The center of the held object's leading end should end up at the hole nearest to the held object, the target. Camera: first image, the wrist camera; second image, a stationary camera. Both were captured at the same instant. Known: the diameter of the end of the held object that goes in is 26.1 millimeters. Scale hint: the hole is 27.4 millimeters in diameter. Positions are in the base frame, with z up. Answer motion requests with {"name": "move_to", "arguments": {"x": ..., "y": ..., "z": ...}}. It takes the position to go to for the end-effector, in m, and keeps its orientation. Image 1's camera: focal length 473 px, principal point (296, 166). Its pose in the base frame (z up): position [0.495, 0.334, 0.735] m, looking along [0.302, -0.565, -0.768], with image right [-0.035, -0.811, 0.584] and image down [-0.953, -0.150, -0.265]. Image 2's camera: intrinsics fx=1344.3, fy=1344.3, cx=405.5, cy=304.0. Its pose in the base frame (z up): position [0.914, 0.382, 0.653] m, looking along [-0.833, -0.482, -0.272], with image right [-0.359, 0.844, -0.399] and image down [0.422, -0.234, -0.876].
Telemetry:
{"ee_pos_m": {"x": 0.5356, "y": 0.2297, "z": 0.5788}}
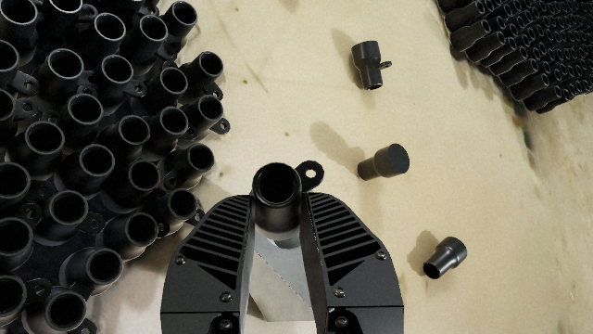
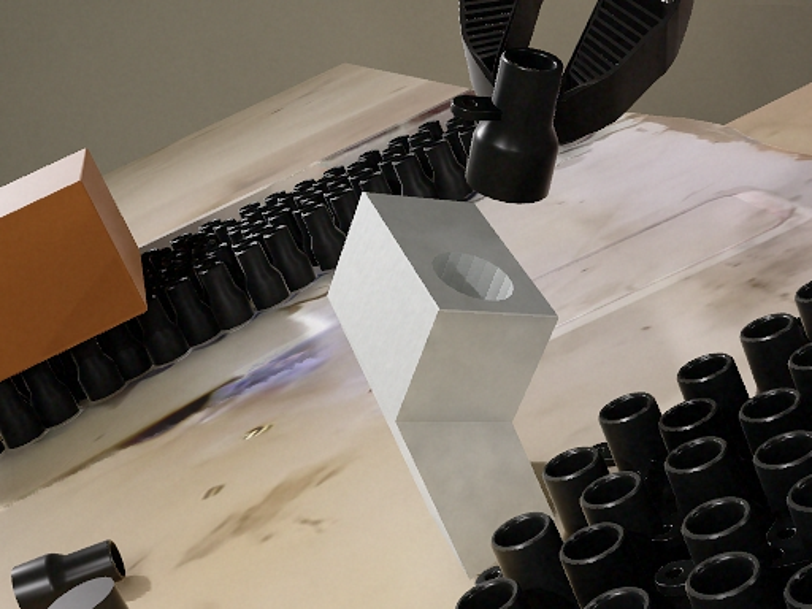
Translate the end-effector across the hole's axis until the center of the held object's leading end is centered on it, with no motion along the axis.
{"name": "move_to", "arguments": {"x": 0.5358, "y": 0.2302, "z": 0.5783}}
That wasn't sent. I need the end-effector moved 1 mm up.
{"name": "move_to", "arguments": {"x": 0.5356, "y": 0.2297, "z": 0.5798}}
